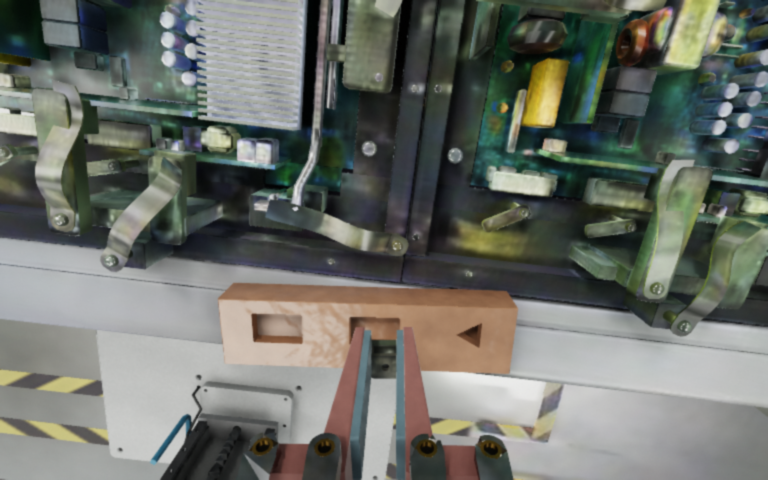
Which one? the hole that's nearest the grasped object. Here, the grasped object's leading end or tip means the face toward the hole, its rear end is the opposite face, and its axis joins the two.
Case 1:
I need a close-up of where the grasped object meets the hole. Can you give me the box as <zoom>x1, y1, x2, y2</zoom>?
<zoom>310, 280, 420, 390</zoom>
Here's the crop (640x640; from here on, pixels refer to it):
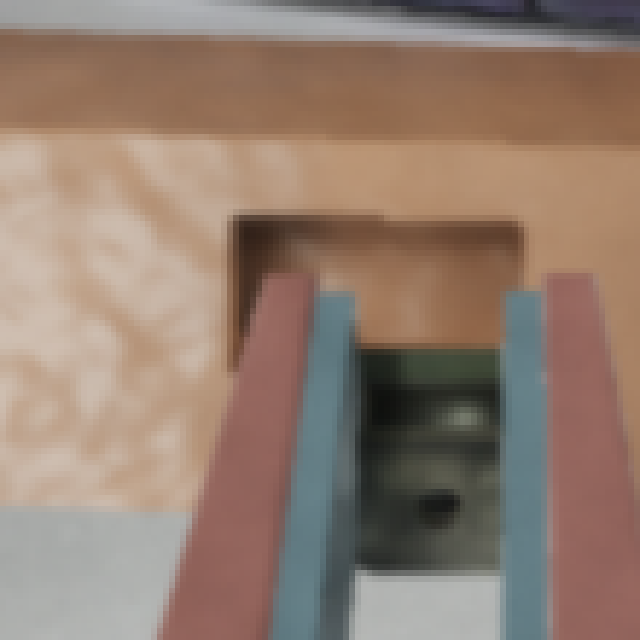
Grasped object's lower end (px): [411, 415]
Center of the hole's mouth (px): [375, 303]
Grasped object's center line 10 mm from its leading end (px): [406, 484]
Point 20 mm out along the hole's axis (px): [364, 416]
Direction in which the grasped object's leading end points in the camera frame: [0.03, -0.28, 0.96]
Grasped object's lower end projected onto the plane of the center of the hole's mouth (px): [421, 236]
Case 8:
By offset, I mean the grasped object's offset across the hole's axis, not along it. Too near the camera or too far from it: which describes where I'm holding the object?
Too near the camera.
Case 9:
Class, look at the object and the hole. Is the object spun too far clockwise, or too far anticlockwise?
anticlockwise
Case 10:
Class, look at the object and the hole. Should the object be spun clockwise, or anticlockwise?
clockwise
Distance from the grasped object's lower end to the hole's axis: 8.8 mm
